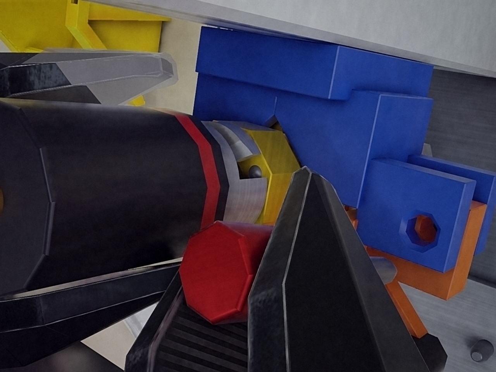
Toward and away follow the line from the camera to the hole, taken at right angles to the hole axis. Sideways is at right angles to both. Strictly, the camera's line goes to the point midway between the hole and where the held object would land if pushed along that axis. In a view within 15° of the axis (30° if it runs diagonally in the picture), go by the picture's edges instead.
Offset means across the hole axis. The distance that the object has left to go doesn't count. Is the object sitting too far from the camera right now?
Yes
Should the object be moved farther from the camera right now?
No
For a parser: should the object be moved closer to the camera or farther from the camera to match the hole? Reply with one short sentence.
It should be moved closer to the camera.
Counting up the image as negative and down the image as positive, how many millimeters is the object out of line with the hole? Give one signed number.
+6.2 mm
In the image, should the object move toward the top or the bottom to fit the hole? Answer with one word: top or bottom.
top
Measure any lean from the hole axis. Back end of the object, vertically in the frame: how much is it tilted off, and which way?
10°, up
